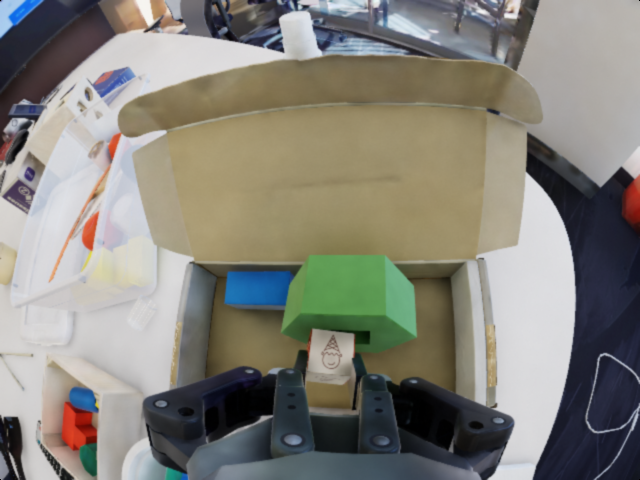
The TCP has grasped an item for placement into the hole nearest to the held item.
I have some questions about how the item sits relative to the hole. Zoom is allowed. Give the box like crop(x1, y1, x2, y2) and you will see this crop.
crop(270, 270, 430, 430)
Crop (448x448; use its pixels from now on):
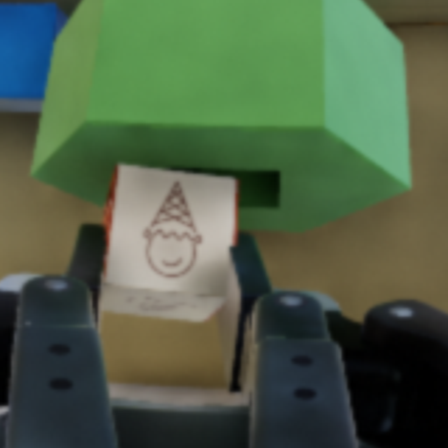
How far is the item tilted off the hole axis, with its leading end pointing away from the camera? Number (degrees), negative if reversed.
4
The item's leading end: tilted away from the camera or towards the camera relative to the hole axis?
away
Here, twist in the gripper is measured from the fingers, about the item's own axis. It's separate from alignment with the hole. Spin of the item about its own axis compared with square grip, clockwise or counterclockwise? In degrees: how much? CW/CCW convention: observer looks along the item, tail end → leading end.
clockwise, 5°
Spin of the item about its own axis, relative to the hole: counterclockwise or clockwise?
clockwise
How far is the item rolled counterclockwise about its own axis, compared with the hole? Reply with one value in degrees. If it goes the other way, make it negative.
-15
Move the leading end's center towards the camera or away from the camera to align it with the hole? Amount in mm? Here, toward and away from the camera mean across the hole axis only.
Hard to tell from this view: somewhere between 3.0 mm towards and 7.0 mm away. A closer look or another angle would help.
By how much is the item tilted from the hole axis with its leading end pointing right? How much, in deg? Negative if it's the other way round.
-1
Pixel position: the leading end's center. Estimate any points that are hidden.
[168, 192]
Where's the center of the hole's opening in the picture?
[216, 189]
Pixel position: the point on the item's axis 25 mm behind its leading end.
[159, 294]
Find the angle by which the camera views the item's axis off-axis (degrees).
69°
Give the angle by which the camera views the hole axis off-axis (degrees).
73°
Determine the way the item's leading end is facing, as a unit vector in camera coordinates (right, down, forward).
[0.10, -0.75, 0.65]
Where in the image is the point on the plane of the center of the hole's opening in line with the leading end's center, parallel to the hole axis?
[169, 183]
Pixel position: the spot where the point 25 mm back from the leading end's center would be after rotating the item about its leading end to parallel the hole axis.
[157, 295]
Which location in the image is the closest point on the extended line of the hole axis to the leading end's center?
[215, 198]
